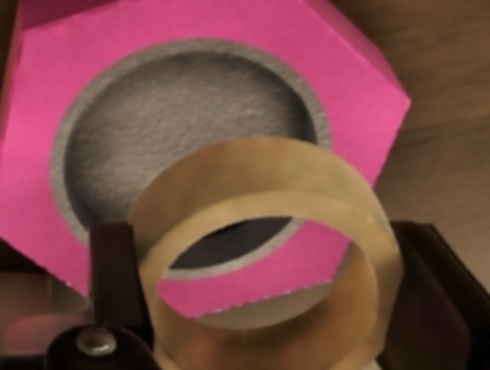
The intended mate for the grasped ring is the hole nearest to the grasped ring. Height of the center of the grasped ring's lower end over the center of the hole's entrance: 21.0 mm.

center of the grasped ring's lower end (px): [249, 248]
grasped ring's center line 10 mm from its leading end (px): [259, 288]
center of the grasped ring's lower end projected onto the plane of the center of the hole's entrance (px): [229, 176]
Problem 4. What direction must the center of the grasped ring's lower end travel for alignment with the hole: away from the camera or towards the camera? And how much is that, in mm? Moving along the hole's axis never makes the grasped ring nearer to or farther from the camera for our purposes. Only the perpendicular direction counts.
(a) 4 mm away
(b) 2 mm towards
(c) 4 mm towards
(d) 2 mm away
c
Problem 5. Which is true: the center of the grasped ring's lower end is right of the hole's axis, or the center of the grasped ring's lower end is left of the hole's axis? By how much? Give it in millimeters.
6 mm right
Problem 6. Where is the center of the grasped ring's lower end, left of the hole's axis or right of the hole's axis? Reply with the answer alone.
right
